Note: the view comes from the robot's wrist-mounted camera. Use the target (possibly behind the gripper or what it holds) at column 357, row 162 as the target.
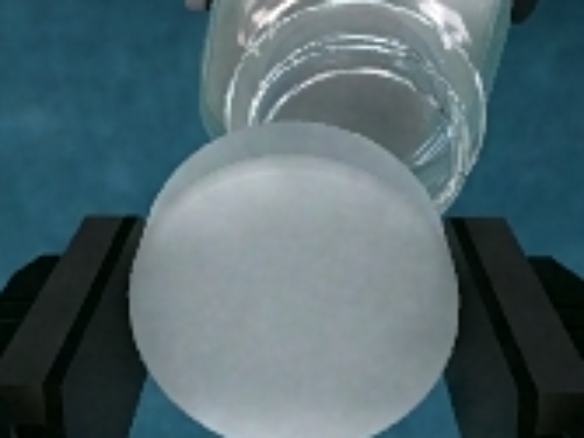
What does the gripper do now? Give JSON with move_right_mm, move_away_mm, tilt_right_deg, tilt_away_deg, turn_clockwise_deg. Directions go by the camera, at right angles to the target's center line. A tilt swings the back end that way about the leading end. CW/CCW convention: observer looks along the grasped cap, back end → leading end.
{"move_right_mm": 9.2, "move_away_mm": 0.2, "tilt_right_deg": -1, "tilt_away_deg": 7, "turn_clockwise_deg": 0}
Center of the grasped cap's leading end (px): (293, 264)
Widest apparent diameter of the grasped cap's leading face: 305 px
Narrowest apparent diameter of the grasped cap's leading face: 274 px
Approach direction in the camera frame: [0.07, -0.37, 0.92]
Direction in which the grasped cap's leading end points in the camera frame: [0.06, -0.25, 0.97]
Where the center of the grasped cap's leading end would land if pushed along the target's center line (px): (297, 161)
